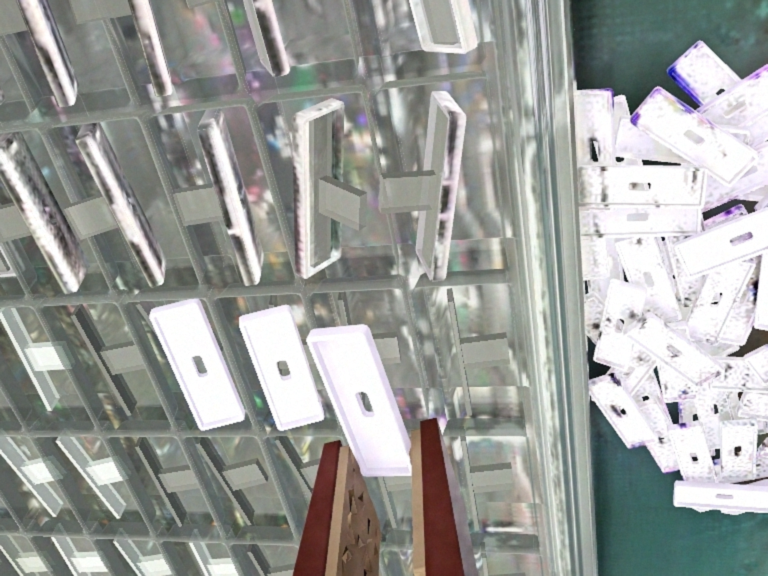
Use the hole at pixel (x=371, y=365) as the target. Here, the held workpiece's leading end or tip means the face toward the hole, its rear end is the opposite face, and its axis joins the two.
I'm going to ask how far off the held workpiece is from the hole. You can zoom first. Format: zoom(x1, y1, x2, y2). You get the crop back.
zoom(150, 100, 580, 530)
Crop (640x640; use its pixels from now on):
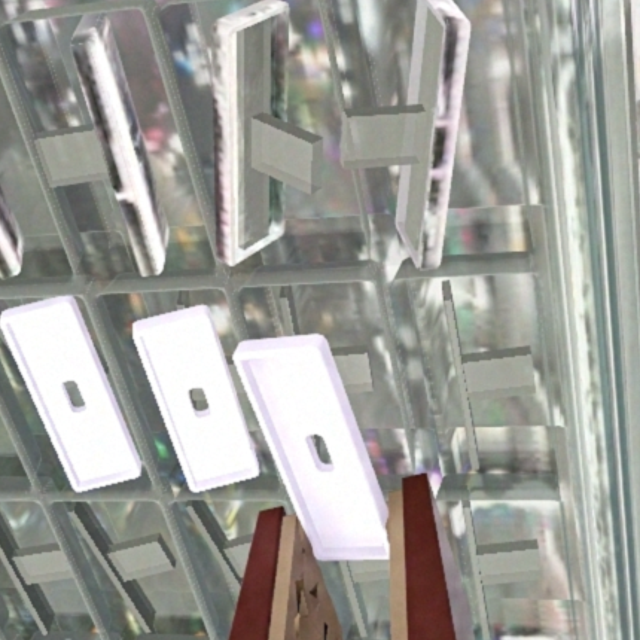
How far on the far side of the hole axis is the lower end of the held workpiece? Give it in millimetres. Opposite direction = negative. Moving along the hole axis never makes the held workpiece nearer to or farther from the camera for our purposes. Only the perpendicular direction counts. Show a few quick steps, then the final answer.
Leading end at (323, 445), hole at (330, 395)
Gap along the axis ≈ 23.2 mm
Pushed straight in, it lands at (354, 338)
Its miss has a component of 61.2 px towards the camera
Scale that way ≈ 5.05 px/mm
Offset = 61.2 / 5.05 = 12.1 mm
So: -12.1
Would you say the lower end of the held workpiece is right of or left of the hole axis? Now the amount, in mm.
1.1 mm right
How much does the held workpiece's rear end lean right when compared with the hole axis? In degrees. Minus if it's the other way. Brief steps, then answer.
Leading end at (323, 445)
10 mm back along its center line: (301, 498)
If it were straight, that would be at (307, 500)
The difference has a component of 6.3 px left
At about 8.03 px/mm, that's 6.3 / 8.03 = 0.8 mm
Its rear end leans asin(0.8 / 10) = 5° that way, so its leading end points right
So: -5
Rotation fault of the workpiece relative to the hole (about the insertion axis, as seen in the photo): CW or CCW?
CCW
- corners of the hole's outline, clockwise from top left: (233, 288), (374, 281), (417, 491), (292, 492)
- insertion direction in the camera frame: [0.18, -0.57, 0.80]
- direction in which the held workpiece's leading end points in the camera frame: [0.25, -0.55, 0.80]
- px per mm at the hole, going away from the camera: 4.8
